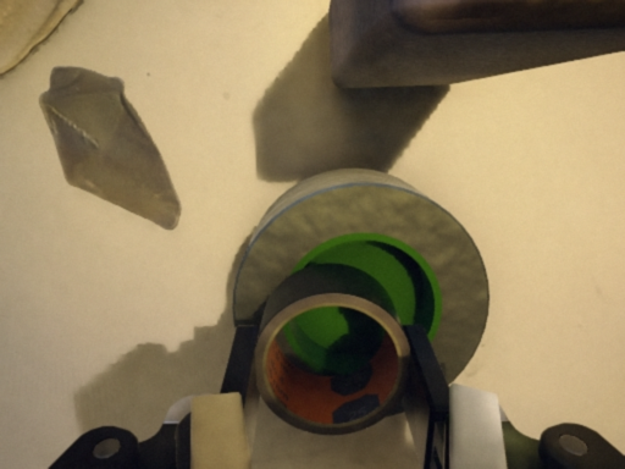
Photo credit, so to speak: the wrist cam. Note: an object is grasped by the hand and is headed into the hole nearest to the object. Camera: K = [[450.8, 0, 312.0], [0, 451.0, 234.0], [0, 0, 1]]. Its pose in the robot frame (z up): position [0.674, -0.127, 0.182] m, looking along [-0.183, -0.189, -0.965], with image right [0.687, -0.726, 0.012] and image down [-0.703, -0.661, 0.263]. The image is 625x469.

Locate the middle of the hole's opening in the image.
(361, 311)
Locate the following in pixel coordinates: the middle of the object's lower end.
(329, 326)
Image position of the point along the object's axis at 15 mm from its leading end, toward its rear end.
(331, 349)
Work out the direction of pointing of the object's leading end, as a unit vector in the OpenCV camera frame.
[0.00, -0.26, 0.96]
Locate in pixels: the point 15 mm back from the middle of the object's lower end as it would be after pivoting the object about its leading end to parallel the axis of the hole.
(332, 349)
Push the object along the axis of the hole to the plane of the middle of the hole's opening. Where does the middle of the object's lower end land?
(329, 322)
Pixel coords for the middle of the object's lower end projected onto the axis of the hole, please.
(362, 314)
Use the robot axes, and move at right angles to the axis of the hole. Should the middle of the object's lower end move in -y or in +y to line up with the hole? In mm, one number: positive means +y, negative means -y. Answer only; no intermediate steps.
-5.0
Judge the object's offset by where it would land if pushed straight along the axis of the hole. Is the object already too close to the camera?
No
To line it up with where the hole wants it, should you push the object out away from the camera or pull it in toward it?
Pull in
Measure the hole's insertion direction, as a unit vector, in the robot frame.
[0.00, 0.00, -1.00]
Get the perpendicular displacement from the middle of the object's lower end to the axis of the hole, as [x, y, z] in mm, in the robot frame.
[10.7, -5.0, 0.0]
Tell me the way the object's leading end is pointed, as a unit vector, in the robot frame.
[0.01, -0.01, -1.00]
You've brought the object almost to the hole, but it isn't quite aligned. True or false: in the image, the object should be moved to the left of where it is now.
False
